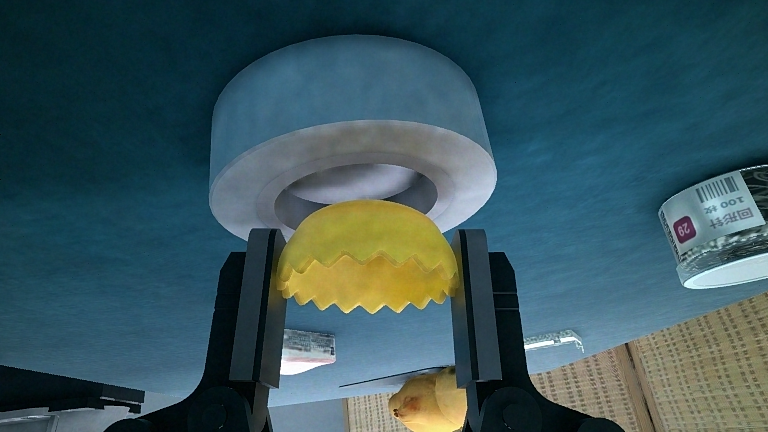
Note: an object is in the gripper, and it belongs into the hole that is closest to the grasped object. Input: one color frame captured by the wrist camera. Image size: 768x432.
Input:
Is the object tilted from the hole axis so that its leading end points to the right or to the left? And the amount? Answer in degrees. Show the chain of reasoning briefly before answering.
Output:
Leading end at x=368, y=220
20 mm back along its center line: x=368, y=290
If it were straight, that would be at x=377, y=290
The difference has a component of 8.8 px to the left
At about 3.86 px/mm, that's 8.8 / 3.86 = 2.3 mm
Its rear end leans asin(2.3 / 20) = 7° that way, so its leading end points to the right
Answer: 7 degrees right

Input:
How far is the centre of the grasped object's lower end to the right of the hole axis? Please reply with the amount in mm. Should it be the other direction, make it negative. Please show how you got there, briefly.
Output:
Leading end at x=368, y=220, hole at x=357, y=206
Gap along the axis ≈ 5.9 mm
Pushed straight in, it lands at x=366, y=201
Its miss has a component of 9.9 px to the right
Scale that way ≈ 3.52 px/mm
Offset = 9.9 / 3.52 = 2.8 mm
Answer: 2.8
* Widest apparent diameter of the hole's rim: 164 px
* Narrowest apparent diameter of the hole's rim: 73 px
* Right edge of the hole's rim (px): x=438, y=197
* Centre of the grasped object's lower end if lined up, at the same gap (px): x=359, y=225
